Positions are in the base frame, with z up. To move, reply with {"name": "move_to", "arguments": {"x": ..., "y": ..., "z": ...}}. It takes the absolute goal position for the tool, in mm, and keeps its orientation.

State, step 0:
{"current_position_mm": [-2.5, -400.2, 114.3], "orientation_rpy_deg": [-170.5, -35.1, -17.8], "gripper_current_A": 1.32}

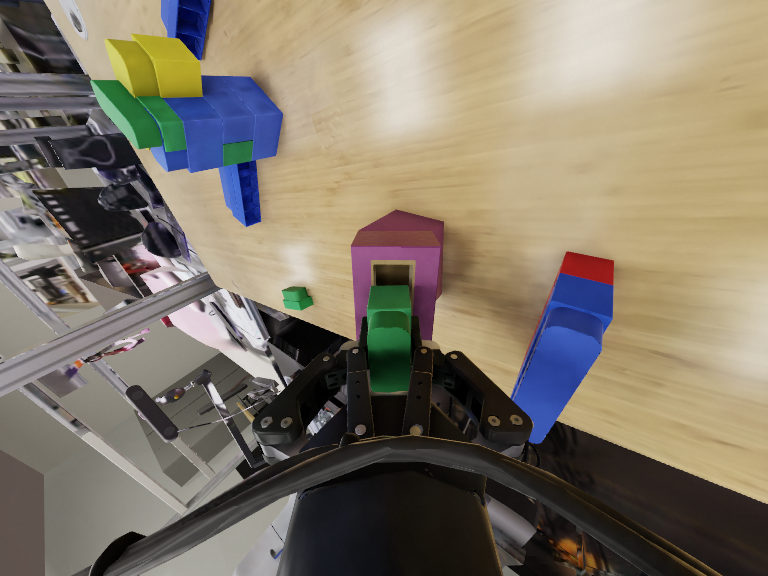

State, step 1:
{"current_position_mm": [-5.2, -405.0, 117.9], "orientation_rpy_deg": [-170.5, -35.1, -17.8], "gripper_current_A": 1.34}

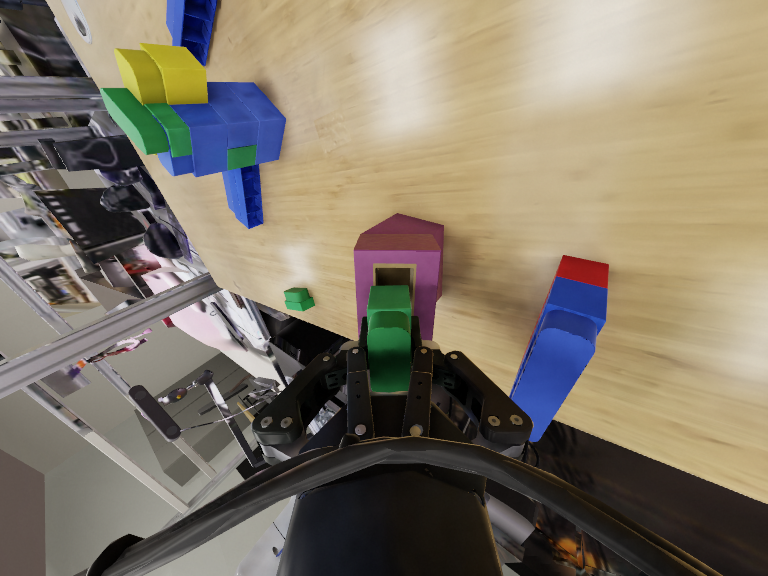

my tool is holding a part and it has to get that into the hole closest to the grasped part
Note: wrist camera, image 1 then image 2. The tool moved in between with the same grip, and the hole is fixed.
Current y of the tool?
-405.0 mm

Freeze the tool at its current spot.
{"name": "move_to", "arguments": {"x": -5.2, "y": -405.0, "z": 117.9}}
